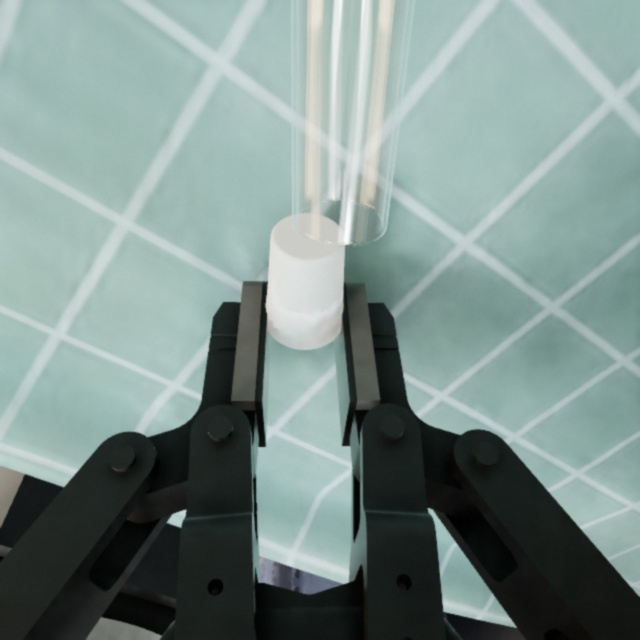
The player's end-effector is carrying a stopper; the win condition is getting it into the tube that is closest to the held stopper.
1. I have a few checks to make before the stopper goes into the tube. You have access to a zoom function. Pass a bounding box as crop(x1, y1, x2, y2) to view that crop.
crop(190, 130, 440, 380)
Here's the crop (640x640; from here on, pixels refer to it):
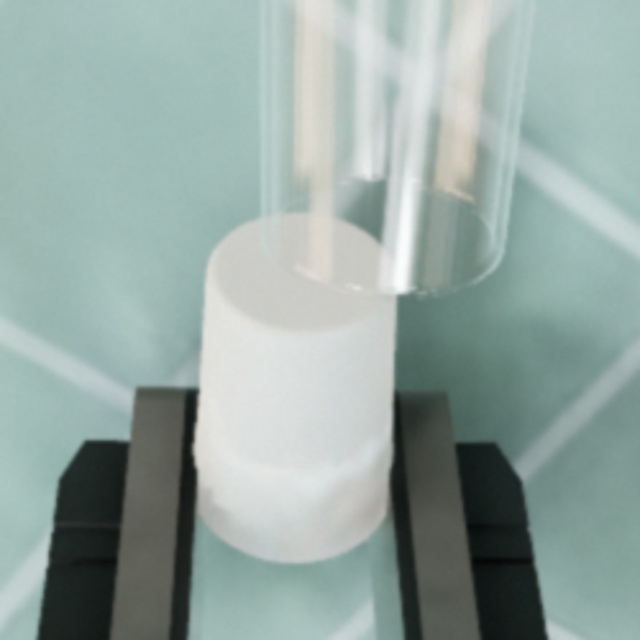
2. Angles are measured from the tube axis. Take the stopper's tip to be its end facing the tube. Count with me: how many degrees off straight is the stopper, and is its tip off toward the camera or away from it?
11.2 degrees, toward the camera.
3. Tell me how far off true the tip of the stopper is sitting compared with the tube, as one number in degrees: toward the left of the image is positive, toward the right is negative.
-1.7°
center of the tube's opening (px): [382, 238]
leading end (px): [302, 269]
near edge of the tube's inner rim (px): [383, 296]
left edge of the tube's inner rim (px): [271, 233]
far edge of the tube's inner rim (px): [382, 187]
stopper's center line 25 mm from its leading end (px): [293, 465]
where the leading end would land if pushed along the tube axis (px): [302, 236]
